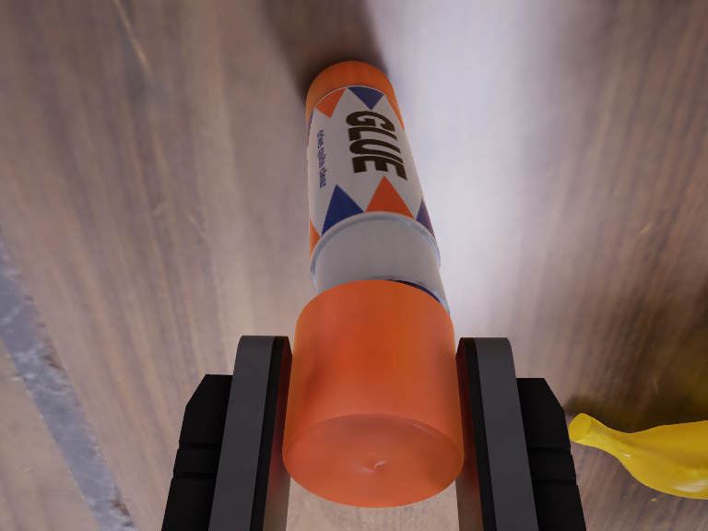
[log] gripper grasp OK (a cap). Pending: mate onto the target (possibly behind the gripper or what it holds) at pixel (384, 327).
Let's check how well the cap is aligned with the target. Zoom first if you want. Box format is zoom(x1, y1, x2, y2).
zoom(170, 101, 600, 531)
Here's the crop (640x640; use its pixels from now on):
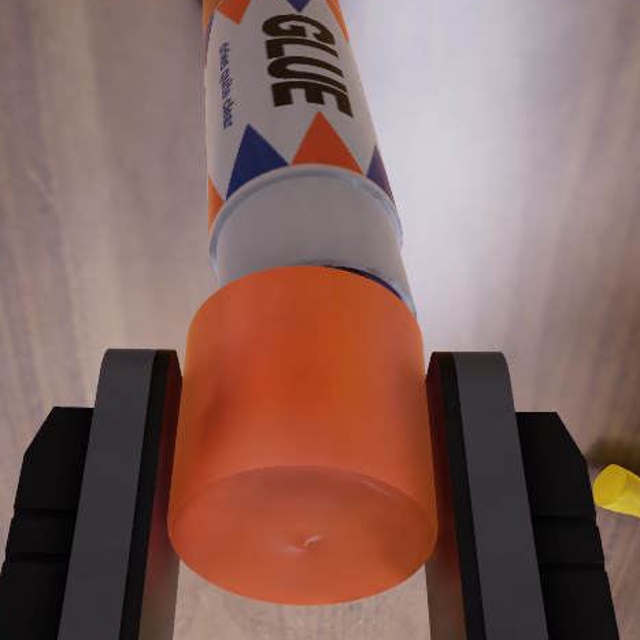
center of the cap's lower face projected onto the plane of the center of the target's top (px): (298, 307)

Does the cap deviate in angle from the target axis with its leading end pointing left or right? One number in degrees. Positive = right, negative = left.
6

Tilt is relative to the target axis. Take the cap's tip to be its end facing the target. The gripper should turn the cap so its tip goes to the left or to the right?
So the tip goes to the left.
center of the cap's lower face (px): (304, 349)

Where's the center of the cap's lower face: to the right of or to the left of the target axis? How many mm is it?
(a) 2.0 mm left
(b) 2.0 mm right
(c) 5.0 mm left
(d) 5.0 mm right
a

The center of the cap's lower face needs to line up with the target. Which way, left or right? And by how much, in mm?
right, 2.0 mm
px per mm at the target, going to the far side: 5.7
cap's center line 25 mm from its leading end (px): (301, 546)

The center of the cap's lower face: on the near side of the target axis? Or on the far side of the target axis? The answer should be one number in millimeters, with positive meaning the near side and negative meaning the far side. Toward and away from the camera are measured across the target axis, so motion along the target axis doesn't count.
5.4
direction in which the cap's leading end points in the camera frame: [0.03, -0.68, 0.74]
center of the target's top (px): (319, 336)

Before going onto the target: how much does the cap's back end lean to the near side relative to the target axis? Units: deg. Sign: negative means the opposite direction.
-3

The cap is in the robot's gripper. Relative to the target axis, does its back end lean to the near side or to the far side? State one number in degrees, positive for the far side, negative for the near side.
3
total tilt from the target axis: 7°
